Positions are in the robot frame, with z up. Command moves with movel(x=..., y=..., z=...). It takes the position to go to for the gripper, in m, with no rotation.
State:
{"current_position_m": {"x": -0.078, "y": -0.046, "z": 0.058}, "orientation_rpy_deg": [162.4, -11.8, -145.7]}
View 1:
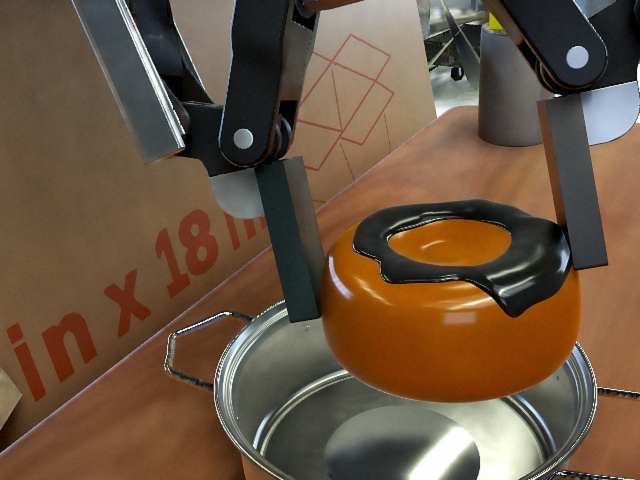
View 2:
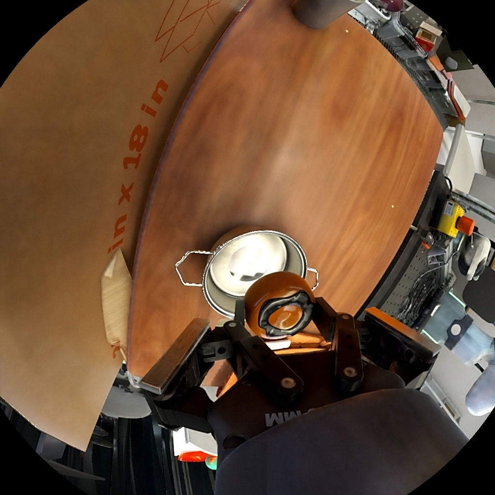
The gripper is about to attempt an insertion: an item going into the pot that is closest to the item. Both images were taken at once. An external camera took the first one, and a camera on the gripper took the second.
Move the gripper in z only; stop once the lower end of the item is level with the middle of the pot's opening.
movel(x=-0.078, y=-0.046, z=0.042)
